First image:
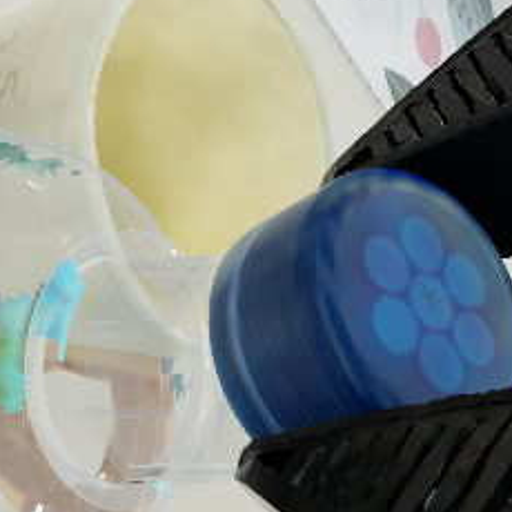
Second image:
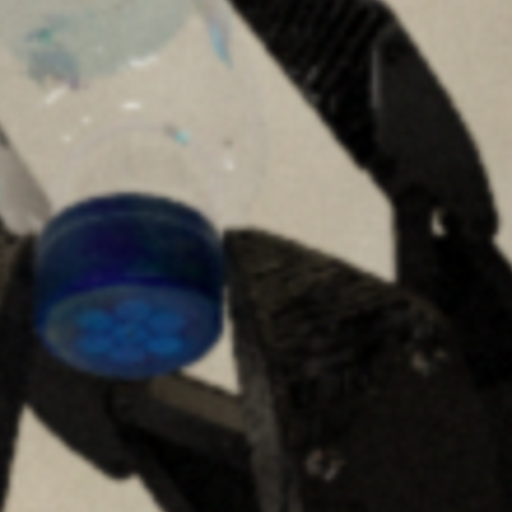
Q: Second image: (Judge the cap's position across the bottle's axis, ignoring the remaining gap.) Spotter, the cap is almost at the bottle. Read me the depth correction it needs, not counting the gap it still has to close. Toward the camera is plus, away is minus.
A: -4 mm

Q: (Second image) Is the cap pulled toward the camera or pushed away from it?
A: pulled

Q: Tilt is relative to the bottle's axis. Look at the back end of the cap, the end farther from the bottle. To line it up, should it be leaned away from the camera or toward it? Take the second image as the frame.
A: Toward it

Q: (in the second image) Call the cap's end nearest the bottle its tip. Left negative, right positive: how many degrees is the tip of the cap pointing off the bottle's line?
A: 9°

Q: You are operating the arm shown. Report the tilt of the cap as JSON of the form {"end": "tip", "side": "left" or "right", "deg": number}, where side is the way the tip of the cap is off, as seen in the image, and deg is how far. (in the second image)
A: {"end": "tip", "side": "right", "deg": 9}

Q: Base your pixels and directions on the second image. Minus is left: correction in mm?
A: 3 mm

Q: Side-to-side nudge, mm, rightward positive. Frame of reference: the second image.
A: 3 mm
